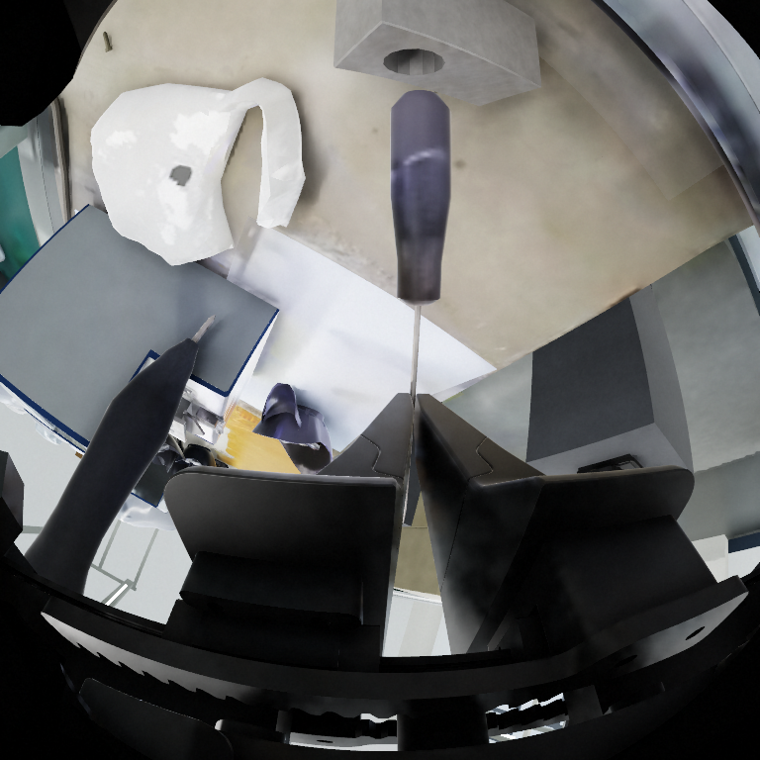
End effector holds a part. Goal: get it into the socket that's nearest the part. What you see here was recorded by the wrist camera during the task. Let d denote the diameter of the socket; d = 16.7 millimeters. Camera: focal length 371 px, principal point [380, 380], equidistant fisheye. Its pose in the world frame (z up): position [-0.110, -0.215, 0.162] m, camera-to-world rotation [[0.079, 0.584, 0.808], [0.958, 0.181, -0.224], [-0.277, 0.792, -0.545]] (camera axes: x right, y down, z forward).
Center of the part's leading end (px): [420, 96]
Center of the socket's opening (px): [413, 62]
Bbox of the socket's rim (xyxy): [383, 48, 444, 75]
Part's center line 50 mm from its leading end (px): [418, 275]
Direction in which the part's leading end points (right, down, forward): [0.01, -0.93, -0.37]
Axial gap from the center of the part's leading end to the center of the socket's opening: 11.1 mm
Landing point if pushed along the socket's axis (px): [420, 62]

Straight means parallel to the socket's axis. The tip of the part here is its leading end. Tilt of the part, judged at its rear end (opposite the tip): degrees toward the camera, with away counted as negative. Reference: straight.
-1.8°

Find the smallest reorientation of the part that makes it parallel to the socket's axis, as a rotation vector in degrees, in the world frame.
[0, -2, 1]

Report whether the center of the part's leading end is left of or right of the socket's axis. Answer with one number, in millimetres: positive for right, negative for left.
1.7

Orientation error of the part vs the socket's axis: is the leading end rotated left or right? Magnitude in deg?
Right, 0.2°

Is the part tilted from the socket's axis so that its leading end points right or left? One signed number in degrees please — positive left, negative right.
-0.2

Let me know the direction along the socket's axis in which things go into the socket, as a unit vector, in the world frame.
[-0.82, -0.09, -0.56]
